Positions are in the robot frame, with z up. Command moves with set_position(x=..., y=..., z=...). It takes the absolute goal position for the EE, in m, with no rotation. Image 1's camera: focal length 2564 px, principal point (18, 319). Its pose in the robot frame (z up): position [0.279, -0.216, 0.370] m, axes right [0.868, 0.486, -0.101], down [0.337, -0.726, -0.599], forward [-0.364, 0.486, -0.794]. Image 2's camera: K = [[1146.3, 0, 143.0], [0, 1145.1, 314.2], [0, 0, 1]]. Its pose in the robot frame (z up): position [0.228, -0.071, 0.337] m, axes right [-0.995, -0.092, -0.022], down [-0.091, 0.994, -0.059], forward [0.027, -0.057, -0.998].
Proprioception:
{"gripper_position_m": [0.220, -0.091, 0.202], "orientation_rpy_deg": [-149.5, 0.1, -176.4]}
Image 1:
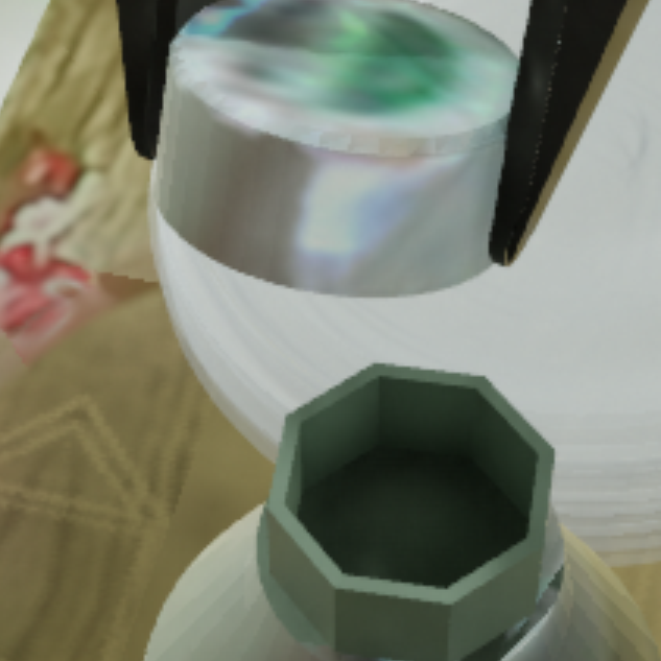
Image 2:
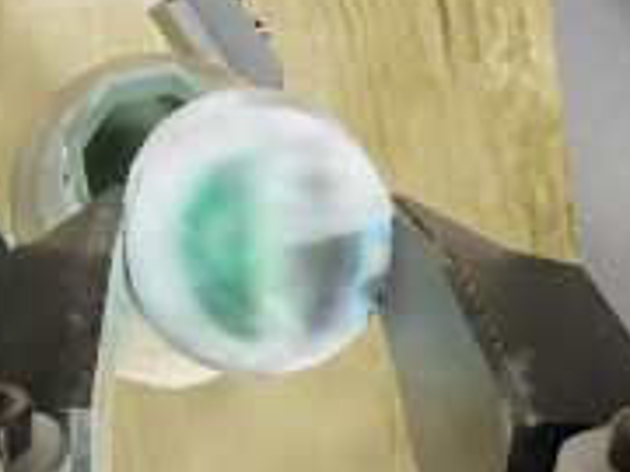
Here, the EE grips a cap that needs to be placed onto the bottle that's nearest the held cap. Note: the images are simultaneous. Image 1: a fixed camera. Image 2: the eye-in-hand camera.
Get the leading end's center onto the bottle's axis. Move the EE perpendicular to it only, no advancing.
set_position(x=0.232, y=-0.101, z=0.202)
